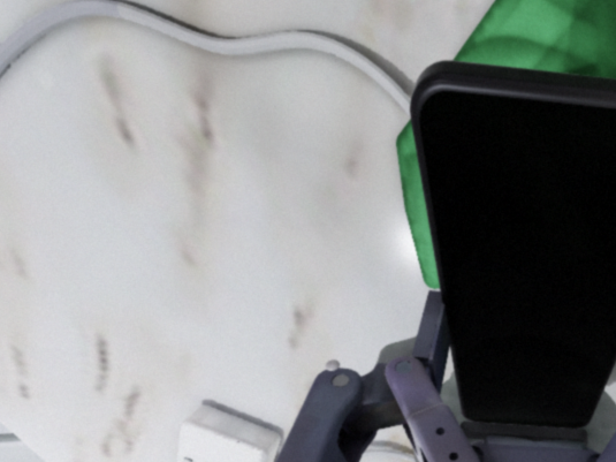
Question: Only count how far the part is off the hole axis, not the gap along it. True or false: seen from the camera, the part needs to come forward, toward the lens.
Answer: True

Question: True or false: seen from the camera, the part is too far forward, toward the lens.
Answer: False

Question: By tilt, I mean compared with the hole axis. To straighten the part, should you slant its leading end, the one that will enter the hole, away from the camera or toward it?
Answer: toward
